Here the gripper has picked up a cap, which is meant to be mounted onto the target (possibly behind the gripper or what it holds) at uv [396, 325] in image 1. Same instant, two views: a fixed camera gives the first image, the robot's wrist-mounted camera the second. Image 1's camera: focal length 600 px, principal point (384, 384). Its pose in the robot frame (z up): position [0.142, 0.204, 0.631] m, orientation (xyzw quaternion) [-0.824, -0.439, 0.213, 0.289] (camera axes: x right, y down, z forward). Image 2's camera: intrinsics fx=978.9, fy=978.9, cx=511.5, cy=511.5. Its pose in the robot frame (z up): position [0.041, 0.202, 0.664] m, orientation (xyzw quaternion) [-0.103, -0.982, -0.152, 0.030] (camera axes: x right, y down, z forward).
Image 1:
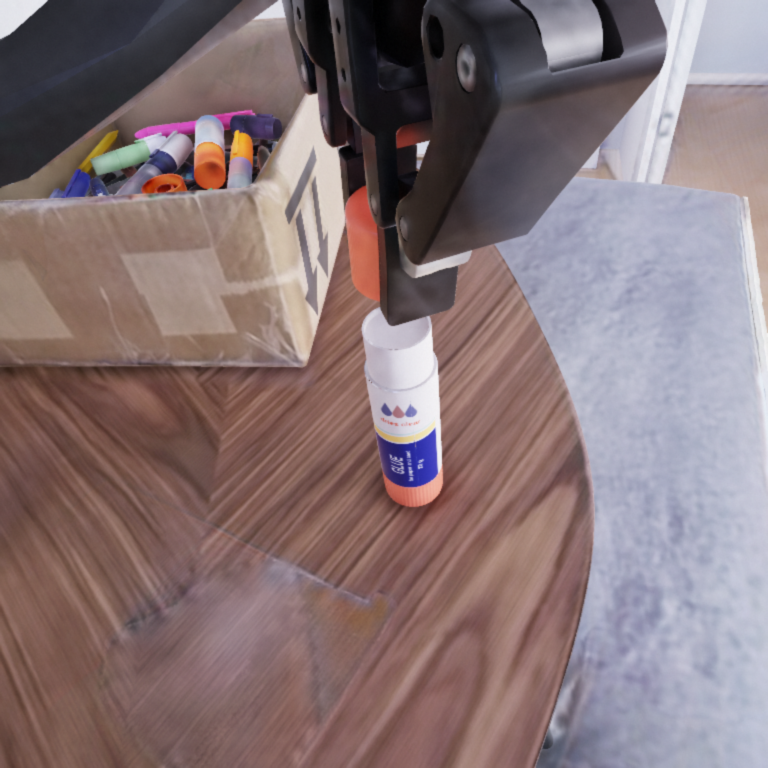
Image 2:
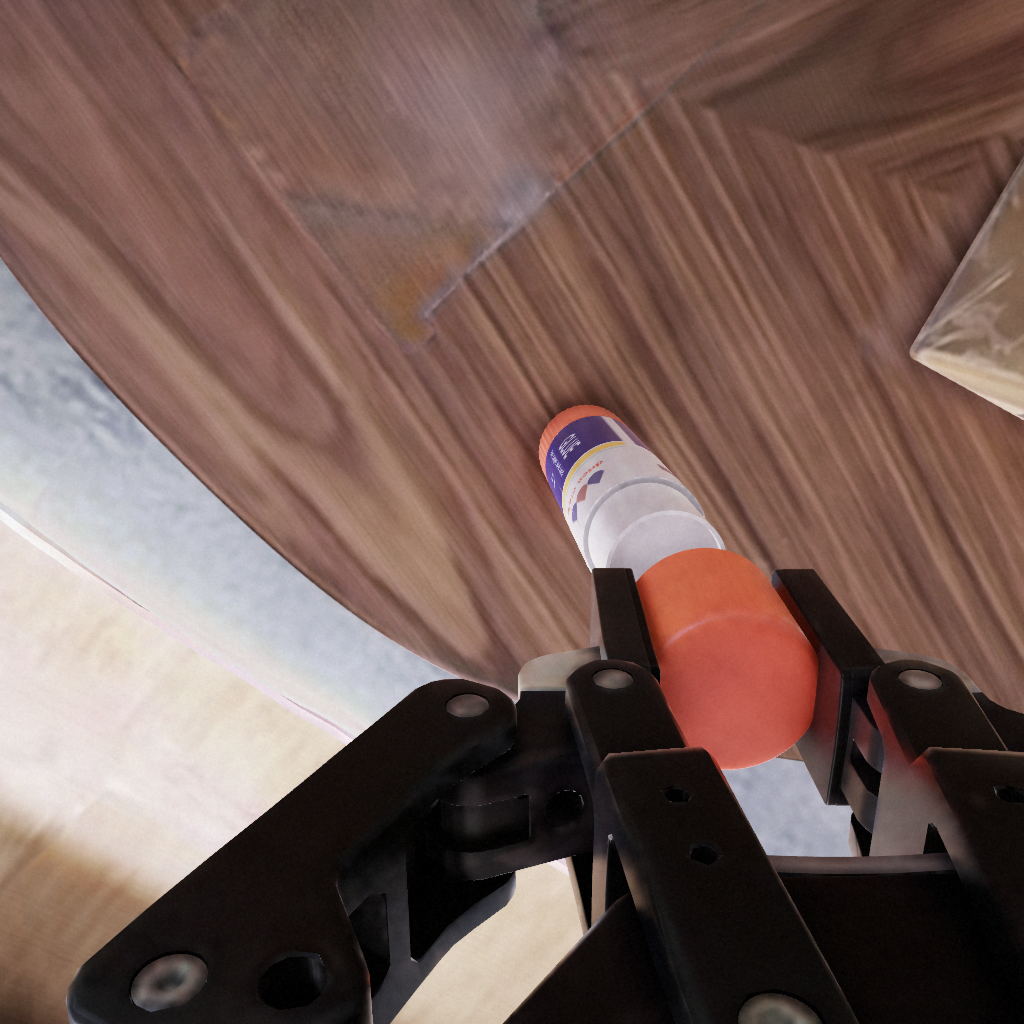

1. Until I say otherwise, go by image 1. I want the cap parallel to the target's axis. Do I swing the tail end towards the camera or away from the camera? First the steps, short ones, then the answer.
If it were straight, the cap would be seen about 52° from end-on
It's seen about 49° from end-on
Its tail end leans 52 - 49 = 3° towards the camera, so its leading end points away from the camera
Answer: Away
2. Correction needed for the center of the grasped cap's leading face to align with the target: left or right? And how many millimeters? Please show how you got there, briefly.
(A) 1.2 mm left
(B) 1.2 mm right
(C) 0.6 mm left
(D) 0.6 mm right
Leading end at (394, 273), target at (396, 325)
Gap along the axis ≈ 21.1 mm
Pushed straight on, it lands at (399, 323)
Its miss has a component of 3.4 px right
Scale that way ≈ 2.94 px/mm
Offset = 3.4 / 2.94 = 1.2 mm
Answer: A
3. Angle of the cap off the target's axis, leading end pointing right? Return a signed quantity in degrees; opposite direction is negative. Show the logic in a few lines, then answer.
Leading end at (394, 273)
10 mm back along its center line: (393, 248)
If it were straight, that would be at (391, 247)
The difference has a component of 1.6 px right
At about 3.32 px/mm, that's 1.6 / 3.32 = 0.5 mm
Its tail end leans asin(0.5 / 10) = 3° that way, so its leading end points left
Answer: -3
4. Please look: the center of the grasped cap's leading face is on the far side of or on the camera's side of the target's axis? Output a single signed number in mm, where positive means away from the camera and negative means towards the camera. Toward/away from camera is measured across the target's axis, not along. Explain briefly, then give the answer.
Image 1: leading end at (394, 273), target at (396, 325)
Image 2: leading end at (700, 620), target at (666, 569)
Let g be the gap along the axis, d the offset away from image 1's camera, and s the offset to the right in image 1
s ≈ 1.2 mm
In image 1 it looks 16.2 mm out along the axis: 0.74 g + 0.68 d = 16.2
In image 2 it looks -0.3 mm across the axis (right is positive): 0.62 d - 0.79 s = -0.3
Solving: g = 20.9 mm, d = 1.0 mm
Answer: 1.0
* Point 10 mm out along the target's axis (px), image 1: (393, 303)
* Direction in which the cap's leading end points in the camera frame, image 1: [0.05, 0.62, 0.78]
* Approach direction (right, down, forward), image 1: [0.10, 0.66, 0.74]
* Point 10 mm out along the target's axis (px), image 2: (680, 589)
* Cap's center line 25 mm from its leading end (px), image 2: (733, 693)
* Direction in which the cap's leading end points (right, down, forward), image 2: [-0.01, -0.32, 0.95]
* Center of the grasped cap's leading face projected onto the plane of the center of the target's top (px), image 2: (669, 576)
